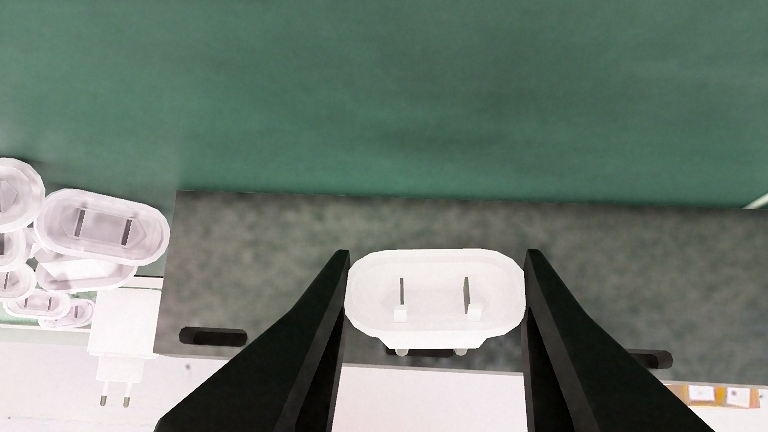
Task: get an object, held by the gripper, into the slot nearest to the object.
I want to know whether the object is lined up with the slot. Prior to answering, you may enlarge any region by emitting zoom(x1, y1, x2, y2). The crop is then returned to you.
zoom(310, 230, 490, 410)
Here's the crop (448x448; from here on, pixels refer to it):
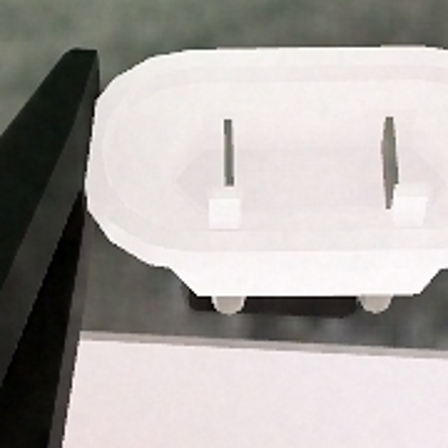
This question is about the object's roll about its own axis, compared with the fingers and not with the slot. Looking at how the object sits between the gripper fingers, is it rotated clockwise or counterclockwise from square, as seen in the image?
Counterclockwise
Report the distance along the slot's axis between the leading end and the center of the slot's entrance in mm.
Unclear from nearly end-on: roughly 3 to 26 mm. A side view would help.
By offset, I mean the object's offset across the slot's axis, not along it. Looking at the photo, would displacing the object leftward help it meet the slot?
Yes
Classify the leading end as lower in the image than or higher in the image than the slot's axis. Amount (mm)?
Lower, 2.7 mm
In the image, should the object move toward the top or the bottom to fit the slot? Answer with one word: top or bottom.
top
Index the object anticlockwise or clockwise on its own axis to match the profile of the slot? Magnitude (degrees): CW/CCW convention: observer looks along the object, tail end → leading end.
Clockwise, 4°
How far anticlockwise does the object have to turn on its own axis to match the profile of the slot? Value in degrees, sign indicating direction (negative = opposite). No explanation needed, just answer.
-4
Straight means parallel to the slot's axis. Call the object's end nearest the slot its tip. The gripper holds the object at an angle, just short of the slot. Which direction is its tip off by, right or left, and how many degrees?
Left, 2 degrees
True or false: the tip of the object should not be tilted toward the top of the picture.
False
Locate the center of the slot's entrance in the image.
[270, 291]
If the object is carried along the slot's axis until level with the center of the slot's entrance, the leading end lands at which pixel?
[301, 312]
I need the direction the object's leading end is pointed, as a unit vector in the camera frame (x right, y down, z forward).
[0.03, 0.58, 0.82]
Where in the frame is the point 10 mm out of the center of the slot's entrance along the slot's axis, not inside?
[268, 284]
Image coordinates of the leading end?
[301, 303]
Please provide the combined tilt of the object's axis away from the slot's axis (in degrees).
19°
